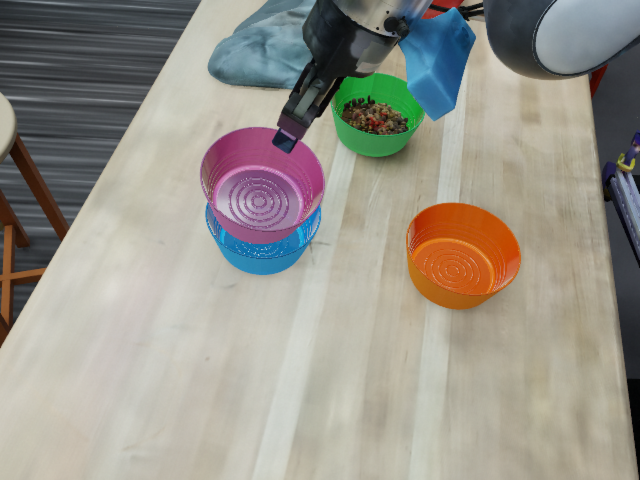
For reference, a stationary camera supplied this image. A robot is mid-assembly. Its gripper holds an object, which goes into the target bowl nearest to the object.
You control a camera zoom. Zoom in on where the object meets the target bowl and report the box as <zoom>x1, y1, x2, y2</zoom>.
<zoom>180, 130, 370, 320</zoom>
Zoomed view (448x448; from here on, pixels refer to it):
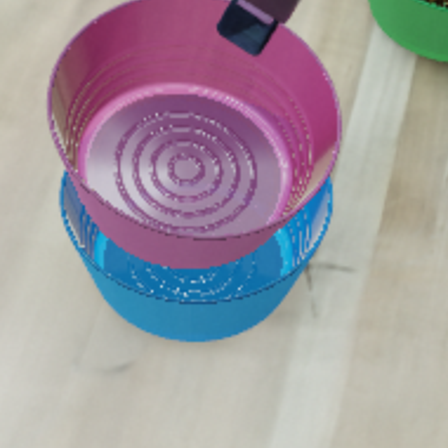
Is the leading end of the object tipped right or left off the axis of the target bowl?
Left
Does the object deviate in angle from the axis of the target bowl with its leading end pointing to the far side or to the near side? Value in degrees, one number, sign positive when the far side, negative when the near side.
8.5
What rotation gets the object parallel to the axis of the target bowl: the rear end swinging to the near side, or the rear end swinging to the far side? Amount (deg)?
Far side, 8.5°
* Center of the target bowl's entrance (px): (197, 192)
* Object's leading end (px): (184, 174)
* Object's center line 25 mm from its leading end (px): (191, 142)
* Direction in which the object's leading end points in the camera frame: [-0.20, 0.48, 0.86]
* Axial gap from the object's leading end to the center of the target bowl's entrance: 12 mm
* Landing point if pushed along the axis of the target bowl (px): (184, 192)
